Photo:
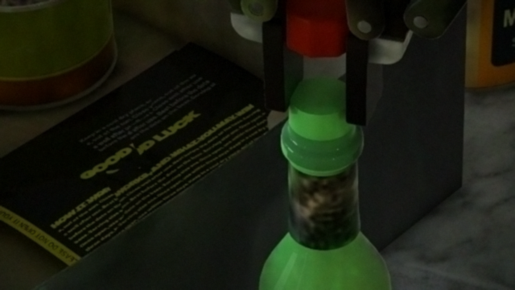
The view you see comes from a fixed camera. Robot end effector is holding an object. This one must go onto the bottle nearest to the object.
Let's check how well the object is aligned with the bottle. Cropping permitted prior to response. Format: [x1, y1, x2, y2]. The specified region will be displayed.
[230, 0, 440, 210]
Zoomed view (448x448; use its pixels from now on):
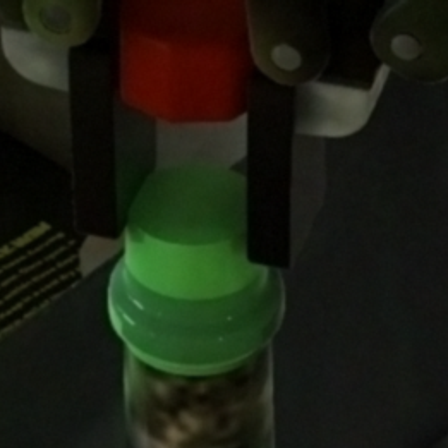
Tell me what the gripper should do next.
Swing the object's rear end 5.2° towards the camera, pivoting on its lower end. Move the object 2.9 mm away from the camera. Then slide it straight on.
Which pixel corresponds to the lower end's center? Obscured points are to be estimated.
(193, 84)
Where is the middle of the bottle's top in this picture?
(194, 203)
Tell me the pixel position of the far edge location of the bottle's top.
(193, 162)
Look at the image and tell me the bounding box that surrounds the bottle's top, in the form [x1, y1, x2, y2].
[126, 162, 262, 246]
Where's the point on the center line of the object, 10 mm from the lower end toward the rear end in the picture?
(194, 28)
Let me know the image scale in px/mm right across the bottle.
6.3
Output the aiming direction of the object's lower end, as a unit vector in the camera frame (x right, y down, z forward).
[0.00, 0.83, 0.55]
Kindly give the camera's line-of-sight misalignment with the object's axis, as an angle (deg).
59.4°
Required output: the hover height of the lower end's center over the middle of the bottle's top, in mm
25.5 mm
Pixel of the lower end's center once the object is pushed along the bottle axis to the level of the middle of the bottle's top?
(195, 214)
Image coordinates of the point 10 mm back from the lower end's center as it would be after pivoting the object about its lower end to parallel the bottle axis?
(192, 31)
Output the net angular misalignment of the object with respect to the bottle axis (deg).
5.5°
